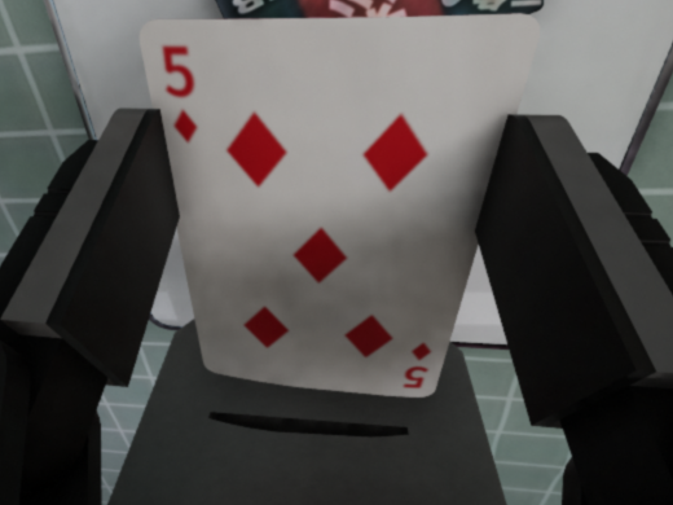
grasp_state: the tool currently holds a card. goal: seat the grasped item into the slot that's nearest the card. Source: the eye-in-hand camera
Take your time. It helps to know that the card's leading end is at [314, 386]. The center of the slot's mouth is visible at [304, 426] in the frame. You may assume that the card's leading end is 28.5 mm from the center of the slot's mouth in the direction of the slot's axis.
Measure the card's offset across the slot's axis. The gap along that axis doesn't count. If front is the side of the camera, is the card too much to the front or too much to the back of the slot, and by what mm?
Too much to the front, 5.2 mm.

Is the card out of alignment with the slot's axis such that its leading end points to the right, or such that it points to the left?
Left

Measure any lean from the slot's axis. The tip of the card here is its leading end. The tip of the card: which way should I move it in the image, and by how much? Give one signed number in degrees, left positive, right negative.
-3°
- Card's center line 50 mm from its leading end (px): [322, 223]
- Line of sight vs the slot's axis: 27°
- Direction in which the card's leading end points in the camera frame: [0.03, 0.85, 0.52]
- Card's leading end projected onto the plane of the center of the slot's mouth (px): [317, 445]
